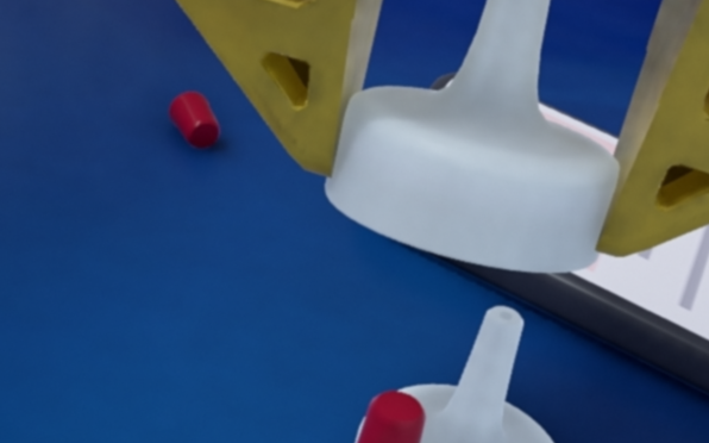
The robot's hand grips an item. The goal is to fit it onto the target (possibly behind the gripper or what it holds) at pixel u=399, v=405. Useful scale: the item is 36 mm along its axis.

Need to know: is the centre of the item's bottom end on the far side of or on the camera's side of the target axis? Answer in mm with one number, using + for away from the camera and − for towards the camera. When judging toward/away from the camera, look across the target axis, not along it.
1

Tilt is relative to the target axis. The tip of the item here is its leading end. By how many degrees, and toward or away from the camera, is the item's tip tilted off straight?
15 degrees, toward the camera.

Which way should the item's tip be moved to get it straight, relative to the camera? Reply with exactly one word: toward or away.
away

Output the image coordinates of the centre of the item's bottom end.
(461, 220)

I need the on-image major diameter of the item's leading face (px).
281

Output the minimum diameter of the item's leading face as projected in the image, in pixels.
71

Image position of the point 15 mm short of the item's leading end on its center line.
(494, 94)

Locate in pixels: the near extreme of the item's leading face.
(450, 258)

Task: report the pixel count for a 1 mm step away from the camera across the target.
5.0

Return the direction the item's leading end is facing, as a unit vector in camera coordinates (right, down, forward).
[-0.24, 0.92, 0.30]

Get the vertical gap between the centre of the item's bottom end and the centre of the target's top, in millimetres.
27

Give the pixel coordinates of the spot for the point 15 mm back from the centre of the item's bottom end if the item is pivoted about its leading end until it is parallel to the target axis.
(494, 105)

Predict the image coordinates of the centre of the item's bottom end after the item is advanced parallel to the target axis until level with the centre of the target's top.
(410, 401)

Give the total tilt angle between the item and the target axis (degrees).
15
